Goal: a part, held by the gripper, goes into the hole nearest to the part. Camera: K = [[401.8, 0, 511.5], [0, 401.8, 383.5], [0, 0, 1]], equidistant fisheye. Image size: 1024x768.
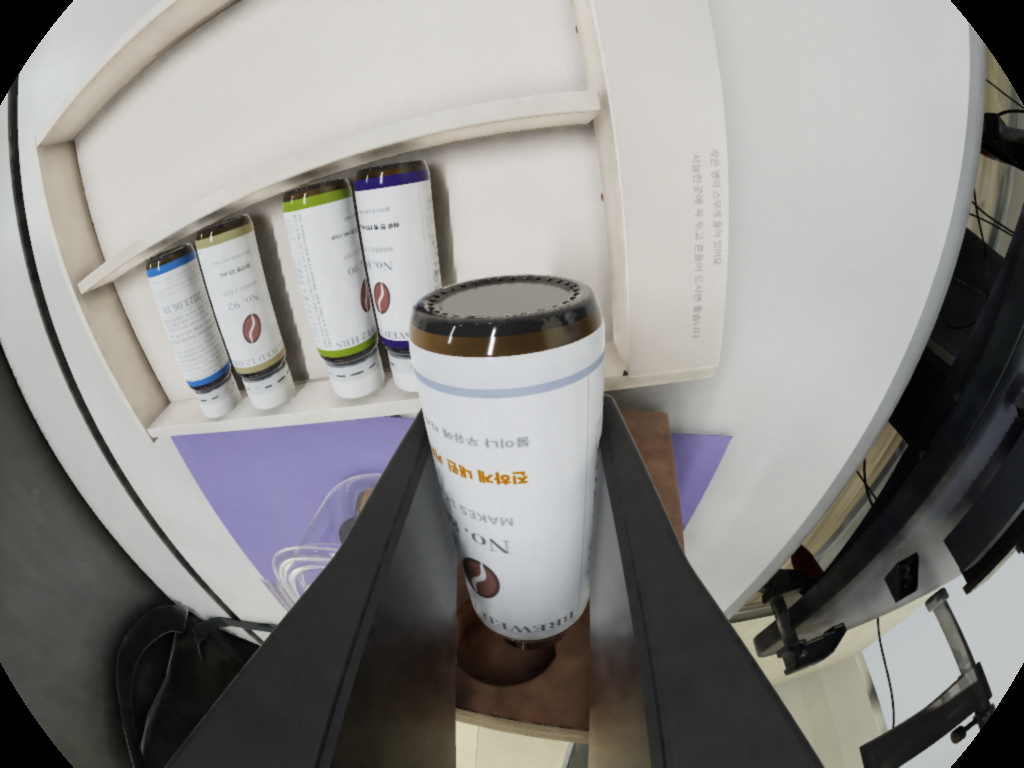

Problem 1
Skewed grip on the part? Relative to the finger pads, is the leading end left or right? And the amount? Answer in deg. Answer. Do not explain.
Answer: right, 1 deg
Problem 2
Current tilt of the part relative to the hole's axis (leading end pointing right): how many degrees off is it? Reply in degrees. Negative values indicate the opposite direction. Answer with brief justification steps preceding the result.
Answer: Leading end at (532, 615)
50 mm back along its center line: (515, 433)
If it were straight, that would be at (539, 457)
The difference has a component of 22.2 px left
At about 7.45 px/mm, that's 22.2 / 7.45 = 3.0 mm
Its tail end leans asin(3.0 / 50) = 3° that way, so its leading end points right
=> 3
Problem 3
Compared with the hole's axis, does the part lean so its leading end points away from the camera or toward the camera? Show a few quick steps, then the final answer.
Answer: If it were straight, the part would be seen about 24° from end-on
It's seen about 30° from end-on
Its tail end leans 30 - 24 = 6° away from the camera, so its leading end points toward the camera
=> toward
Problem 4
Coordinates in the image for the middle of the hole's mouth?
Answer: (503, 634)
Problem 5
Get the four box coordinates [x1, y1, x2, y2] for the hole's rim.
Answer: [447, 587, 560, 685]
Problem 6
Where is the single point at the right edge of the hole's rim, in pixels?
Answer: (560, 632)
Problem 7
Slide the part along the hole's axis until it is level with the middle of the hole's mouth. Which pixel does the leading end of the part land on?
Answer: (531, 633)
